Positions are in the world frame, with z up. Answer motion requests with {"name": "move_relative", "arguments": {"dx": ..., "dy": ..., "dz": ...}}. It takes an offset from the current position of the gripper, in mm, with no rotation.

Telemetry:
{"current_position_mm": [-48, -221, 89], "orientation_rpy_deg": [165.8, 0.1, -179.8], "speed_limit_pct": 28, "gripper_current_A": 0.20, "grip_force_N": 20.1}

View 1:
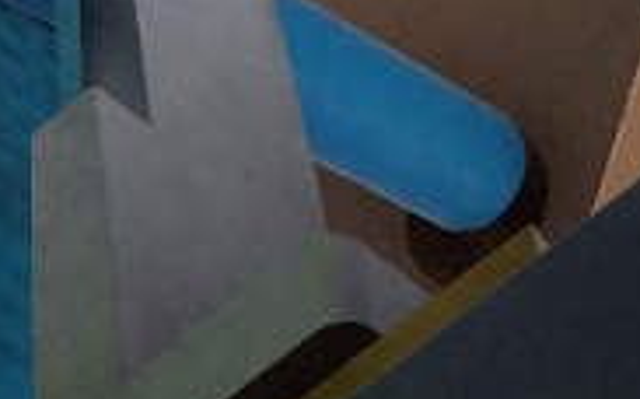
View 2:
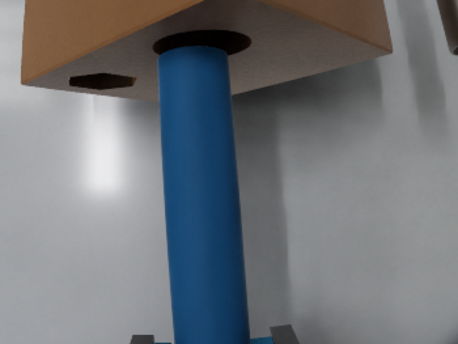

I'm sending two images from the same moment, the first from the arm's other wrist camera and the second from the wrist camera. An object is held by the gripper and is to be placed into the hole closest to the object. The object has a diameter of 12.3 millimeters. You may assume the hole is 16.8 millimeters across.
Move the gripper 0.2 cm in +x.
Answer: {"name": "move_relative", "arguments": {"dx": 2, "dy": 0, "dz": 0}}

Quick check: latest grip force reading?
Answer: 20.1 N
